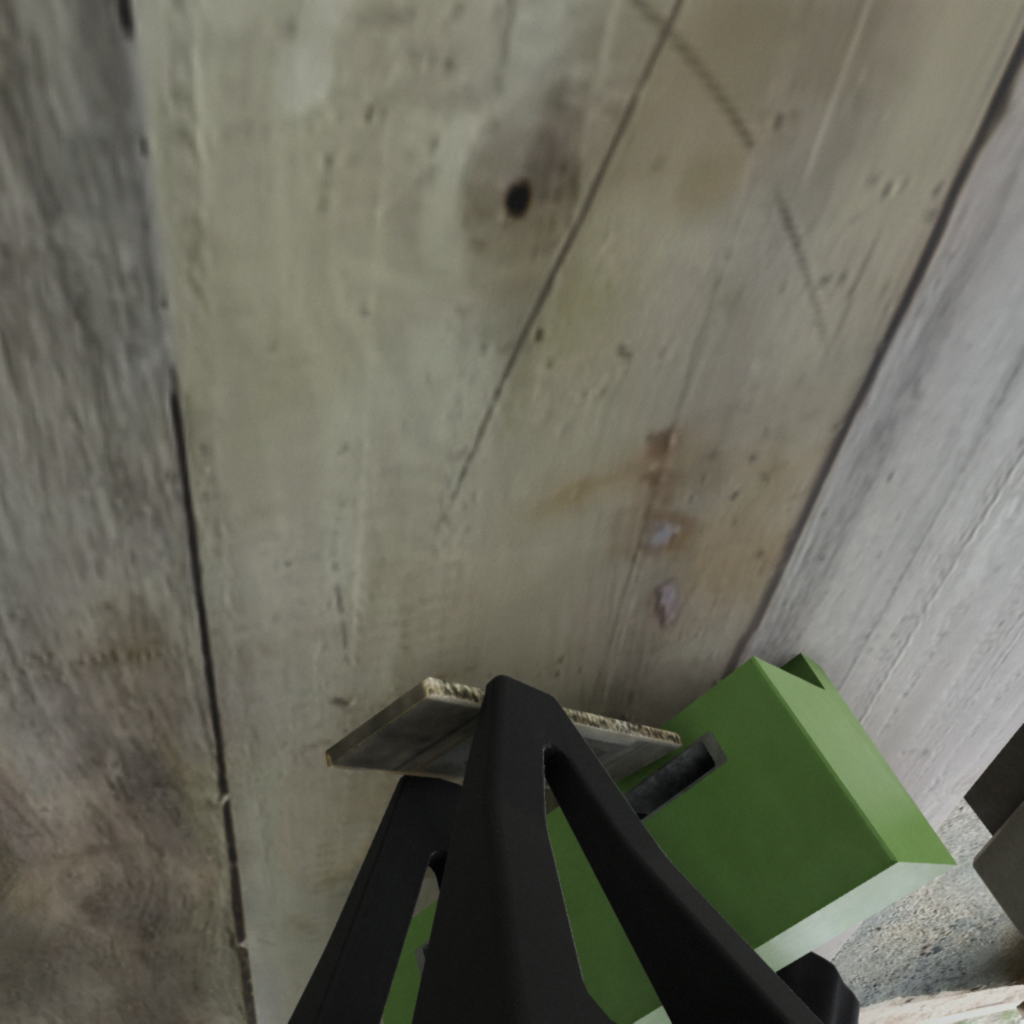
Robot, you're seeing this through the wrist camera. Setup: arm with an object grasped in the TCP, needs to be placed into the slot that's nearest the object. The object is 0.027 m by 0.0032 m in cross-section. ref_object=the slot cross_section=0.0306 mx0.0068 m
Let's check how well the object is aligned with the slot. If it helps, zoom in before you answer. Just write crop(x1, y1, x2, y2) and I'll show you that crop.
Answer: crop(340, 454, 910, 1024)
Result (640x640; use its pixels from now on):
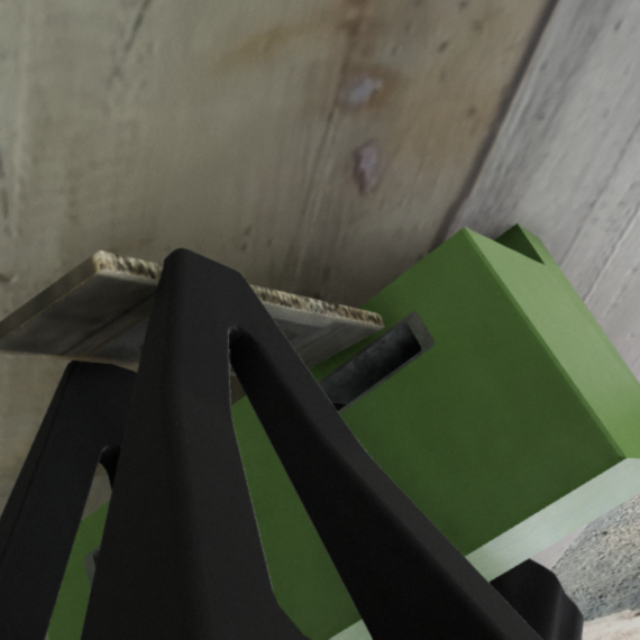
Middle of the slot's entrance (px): (359, 375)
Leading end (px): (332, 348)
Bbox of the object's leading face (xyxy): [282, 312, 386, 381]
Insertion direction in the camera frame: [0.65, 0.34, 0.68]
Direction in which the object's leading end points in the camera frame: [0.64, 0.32, 0.70]
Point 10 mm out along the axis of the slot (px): (334, 371)
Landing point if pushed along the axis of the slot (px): (343, 350)
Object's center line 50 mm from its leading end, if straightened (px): (179, 317)

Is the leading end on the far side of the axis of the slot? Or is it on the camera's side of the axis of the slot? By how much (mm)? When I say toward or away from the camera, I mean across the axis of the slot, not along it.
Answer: Far side, 4.7 mm

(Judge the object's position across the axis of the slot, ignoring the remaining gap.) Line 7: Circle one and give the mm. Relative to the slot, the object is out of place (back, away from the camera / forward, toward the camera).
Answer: Back, away from the camera, 4.7 mm

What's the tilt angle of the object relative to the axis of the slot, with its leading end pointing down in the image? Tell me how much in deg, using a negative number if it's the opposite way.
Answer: -1.2

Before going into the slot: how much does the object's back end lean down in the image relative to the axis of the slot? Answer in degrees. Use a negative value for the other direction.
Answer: 1.2

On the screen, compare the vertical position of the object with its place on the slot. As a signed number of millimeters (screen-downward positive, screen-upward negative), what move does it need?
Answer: +4.5 mm

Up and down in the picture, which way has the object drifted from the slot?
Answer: Up

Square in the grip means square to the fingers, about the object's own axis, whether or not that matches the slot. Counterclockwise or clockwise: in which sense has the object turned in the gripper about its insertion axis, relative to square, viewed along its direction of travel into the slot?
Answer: Clockwise

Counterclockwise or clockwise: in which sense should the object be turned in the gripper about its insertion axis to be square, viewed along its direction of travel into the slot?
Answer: Counterclockwise

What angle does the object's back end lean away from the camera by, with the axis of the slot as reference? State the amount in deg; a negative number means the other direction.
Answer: -0.9

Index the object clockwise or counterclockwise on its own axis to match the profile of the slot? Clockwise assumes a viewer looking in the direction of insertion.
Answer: Counterclockwise

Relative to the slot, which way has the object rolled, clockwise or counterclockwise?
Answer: Clockwise
